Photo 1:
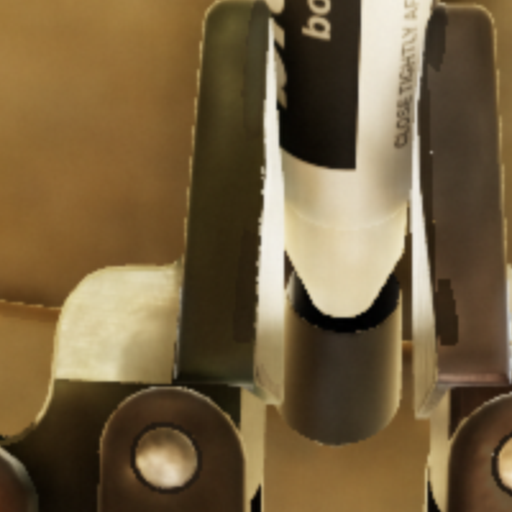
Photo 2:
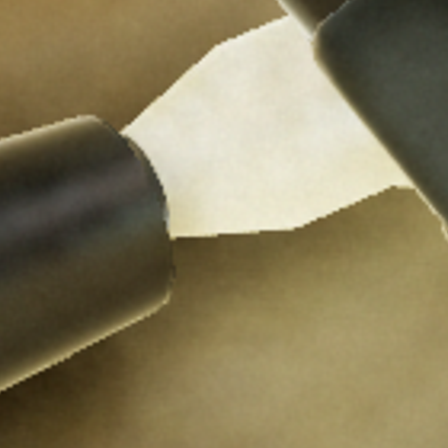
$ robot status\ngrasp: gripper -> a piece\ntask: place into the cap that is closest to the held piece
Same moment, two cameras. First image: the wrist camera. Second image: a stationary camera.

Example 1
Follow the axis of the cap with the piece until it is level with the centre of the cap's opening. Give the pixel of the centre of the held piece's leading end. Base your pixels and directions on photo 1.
(342, 302)

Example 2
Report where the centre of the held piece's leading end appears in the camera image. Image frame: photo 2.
(140, 186)

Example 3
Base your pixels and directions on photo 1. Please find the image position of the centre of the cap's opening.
(343, 291)

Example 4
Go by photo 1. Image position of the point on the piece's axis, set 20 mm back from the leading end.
(345, 176)

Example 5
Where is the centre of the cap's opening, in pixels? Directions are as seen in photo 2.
(119, 212)

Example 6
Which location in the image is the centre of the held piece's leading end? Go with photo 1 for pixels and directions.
(342, 293)

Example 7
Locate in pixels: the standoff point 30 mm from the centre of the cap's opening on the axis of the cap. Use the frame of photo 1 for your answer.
(355, 108)

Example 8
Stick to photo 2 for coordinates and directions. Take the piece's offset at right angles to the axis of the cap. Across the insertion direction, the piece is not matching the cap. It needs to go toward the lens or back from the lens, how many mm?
Back from the lens, 1.5 mm.

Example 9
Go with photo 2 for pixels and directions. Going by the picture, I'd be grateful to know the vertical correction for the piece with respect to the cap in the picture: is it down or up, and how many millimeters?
Down, 1.2 mm

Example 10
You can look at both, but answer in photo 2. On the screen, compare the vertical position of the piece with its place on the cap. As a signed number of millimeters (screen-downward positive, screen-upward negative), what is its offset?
-1.2 mm

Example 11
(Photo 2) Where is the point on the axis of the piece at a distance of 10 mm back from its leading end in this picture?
(258, 135)

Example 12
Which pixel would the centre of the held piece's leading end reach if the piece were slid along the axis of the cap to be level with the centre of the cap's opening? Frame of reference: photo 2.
(119, 194)

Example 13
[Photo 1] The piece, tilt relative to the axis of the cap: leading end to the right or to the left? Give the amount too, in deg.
1° right

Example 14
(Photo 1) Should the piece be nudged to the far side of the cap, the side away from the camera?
Yes
